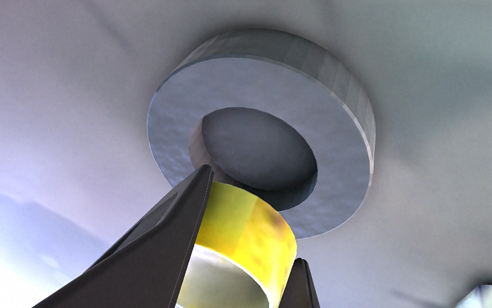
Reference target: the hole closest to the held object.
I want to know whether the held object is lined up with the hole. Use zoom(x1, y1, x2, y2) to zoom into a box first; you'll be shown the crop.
zoom(80, 48, 340, 308)
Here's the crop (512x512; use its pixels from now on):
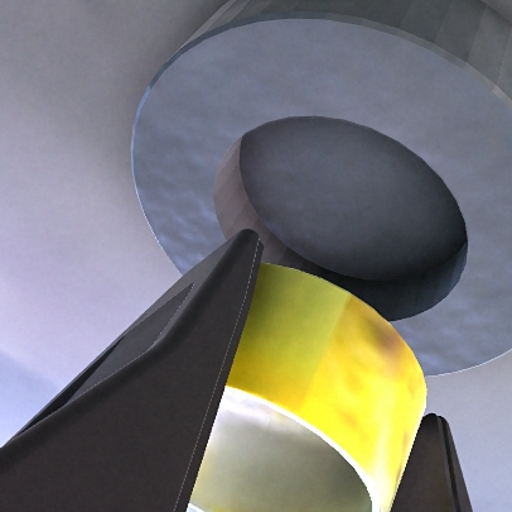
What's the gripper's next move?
Shift the held object 2.2 mm left and 5.2 mm closer to the camera. Then slide it straight in.
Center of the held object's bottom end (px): (293, 358)
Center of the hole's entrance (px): (335, 230)
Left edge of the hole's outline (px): (215, 175)
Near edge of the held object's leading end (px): (331, 277)
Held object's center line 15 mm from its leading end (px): (251, 451)
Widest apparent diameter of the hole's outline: 266 px
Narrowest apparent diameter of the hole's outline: 190 px
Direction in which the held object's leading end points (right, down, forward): [0.32, -0.63, 0.71]
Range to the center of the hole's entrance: 11.2 cm
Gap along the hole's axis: 21.5 mm
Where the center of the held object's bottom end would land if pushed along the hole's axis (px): (338, 256)
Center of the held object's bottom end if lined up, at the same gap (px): (288, 331)
